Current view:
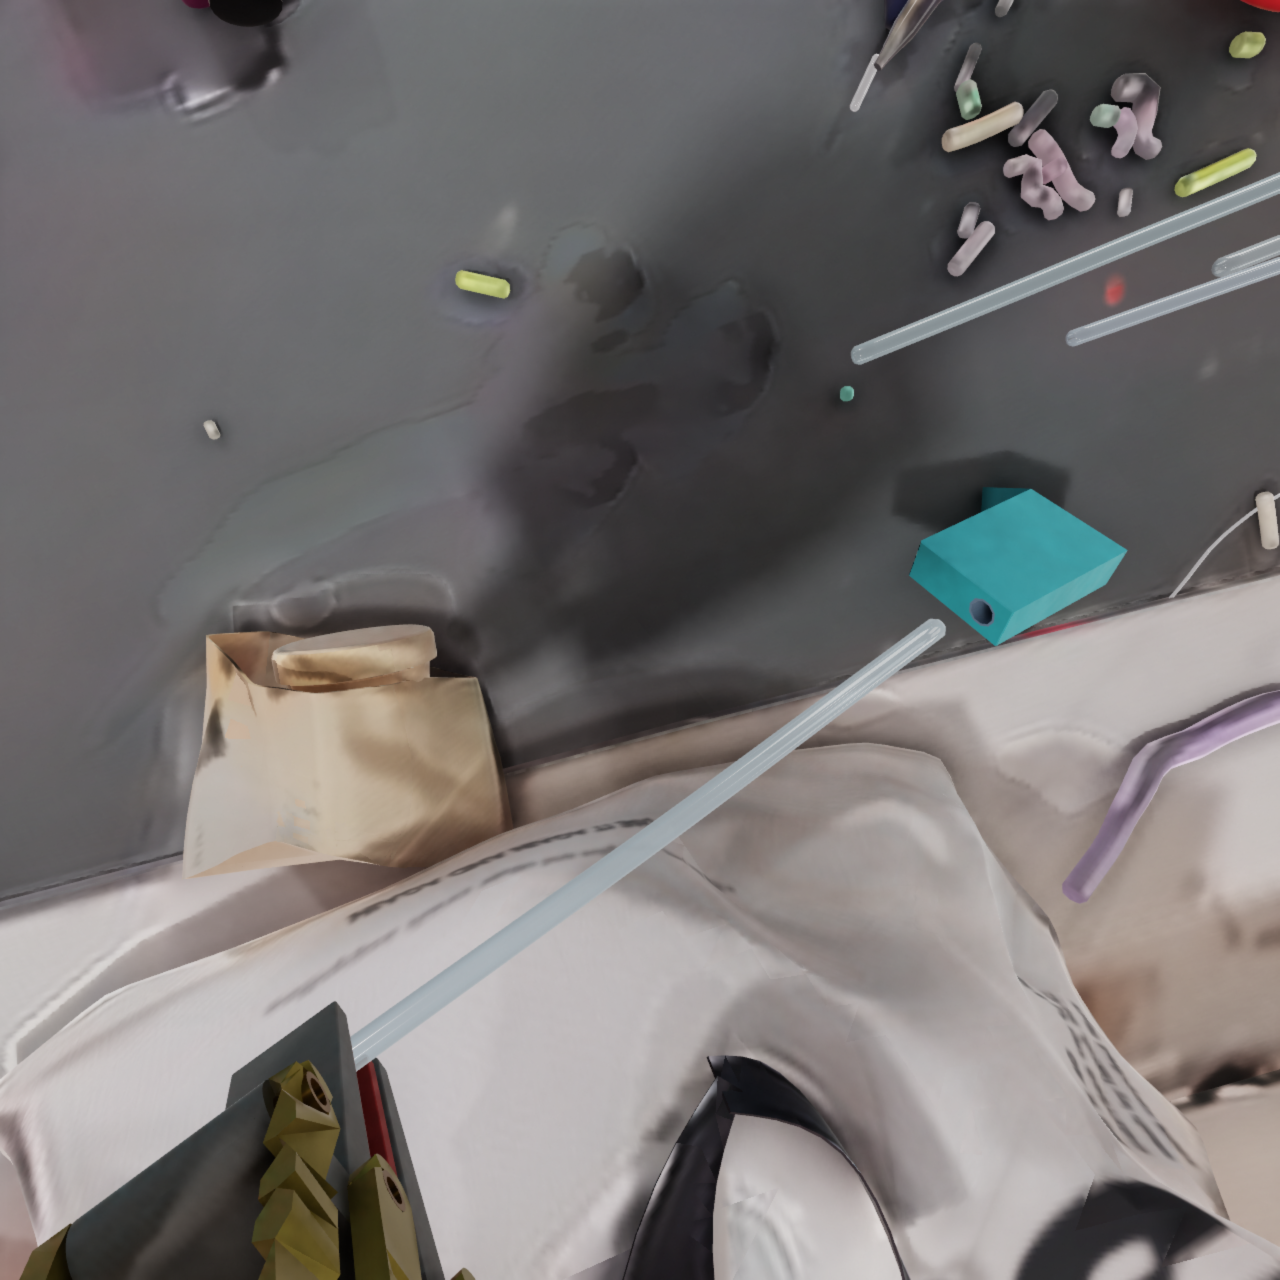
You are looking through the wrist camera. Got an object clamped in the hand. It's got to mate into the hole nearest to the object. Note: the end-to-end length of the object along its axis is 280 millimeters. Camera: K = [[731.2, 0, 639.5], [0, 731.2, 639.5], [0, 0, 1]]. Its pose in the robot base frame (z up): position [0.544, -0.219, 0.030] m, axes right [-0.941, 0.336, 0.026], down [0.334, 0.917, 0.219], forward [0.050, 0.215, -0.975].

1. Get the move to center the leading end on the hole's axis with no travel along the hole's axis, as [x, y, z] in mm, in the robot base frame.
[0.0, 2.9, -0.1]
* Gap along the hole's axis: 16.9 mm
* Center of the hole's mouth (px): (981, 612)
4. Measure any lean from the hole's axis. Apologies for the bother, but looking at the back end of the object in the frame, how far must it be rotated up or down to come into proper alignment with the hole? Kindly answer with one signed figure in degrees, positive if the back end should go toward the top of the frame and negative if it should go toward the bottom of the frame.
+7.2°
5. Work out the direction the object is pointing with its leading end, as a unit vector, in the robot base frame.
[-0.90, -0.12, -0.42]
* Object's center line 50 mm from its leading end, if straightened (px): (812, 692)
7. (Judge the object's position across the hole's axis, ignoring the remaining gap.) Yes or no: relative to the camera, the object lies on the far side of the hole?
No
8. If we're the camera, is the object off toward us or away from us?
toward us
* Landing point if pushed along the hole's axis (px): (979, 603)
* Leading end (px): (940, 624)
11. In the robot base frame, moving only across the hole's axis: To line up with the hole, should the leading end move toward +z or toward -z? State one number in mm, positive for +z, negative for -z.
-0.1
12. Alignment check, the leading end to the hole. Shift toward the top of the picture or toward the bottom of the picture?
Down
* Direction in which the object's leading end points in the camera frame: [0.80, -0.50, 0.34]
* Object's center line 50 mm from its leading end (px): (824, 711)
